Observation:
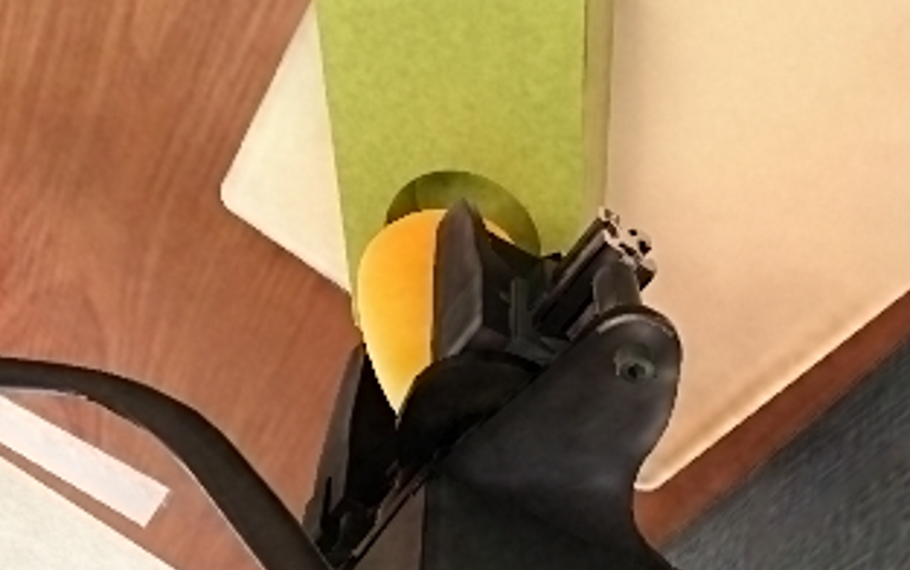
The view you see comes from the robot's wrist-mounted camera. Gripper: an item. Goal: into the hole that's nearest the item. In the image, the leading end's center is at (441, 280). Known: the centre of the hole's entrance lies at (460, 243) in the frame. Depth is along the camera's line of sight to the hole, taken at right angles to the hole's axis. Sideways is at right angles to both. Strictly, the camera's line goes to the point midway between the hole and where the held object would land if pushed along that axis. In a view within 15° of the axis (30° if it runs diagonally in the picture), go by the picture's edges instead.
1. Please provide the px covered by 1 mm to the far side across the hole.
3.7
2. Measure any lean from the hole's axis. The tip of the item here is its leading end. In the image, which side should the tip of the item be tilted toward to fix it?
Right
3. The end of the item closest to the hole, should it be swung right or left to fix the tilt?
It should be swung right.
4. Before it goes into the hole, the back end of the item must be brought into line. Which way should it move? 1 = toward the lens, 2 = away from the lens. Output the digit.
2
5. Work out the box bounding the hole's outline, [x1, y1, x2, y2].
[384, 170, 540, 311]
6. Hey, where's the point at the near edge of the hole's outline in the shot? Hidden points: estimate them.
(496, 183)
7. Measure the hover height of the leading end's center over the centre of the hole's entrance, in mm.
15
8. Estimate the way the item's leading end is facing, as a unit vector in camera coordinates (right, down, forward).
[0.08, -0.62, 0.78]
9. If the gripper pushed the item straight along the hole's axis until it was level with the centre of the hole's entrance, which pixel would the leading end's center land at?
(463, 243)
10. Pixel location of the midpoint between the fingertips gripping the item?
(449, 309)
